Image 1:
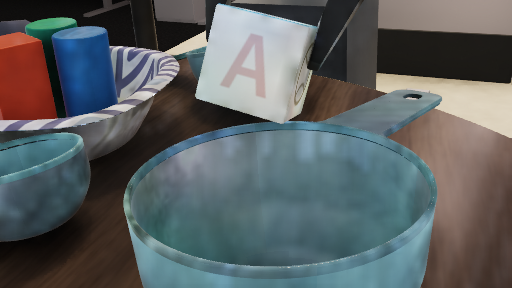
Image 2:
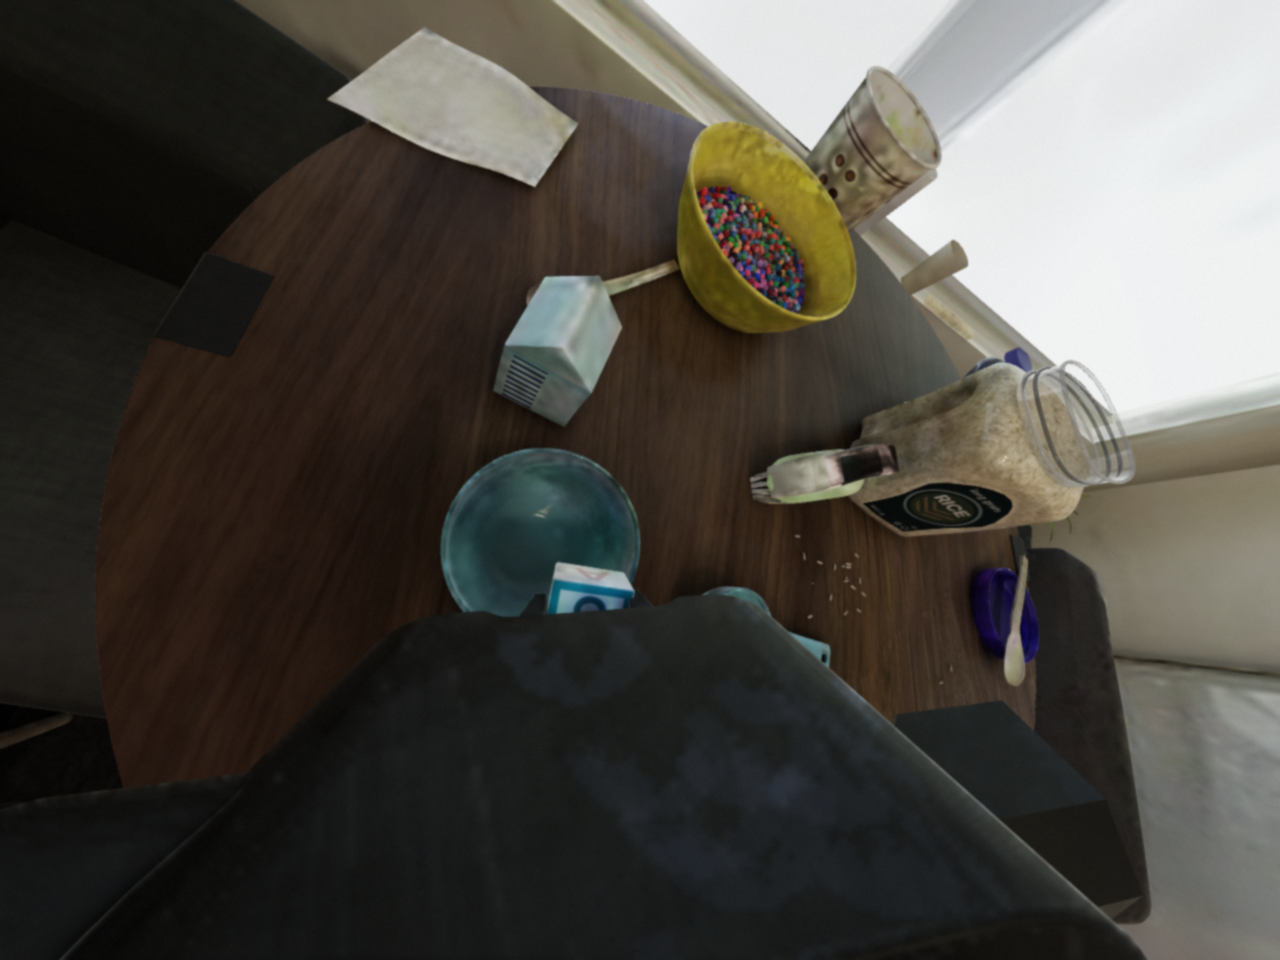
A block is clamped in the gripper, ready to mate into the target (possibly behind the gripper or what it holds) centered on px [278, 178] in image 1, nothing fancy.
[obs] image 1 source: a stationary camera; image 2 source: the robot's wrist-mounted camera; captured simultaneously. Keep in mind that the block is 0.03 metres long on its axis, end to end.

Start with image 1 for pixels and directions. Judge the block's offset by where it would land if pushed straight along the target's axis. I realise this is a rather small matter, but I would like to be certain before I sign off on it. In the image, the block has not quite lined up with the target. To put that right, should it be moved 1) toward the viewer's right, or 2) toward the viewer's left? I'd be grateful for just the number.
1
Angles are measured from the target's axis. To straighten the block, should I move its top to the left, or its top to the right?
Top to the left
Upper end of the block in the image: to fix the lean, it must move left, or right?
left
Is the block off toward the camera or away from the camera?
away from the camera
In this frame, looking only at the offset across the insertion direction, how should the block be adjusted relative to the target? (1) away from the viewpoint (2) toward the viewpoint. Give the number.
2
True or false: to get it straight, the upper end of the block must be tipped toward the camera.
True
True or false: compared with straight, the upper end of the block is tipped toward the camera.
False
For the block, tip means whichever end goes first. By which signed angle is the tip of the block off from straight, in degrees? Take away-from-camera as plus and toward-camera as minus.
-11.6°
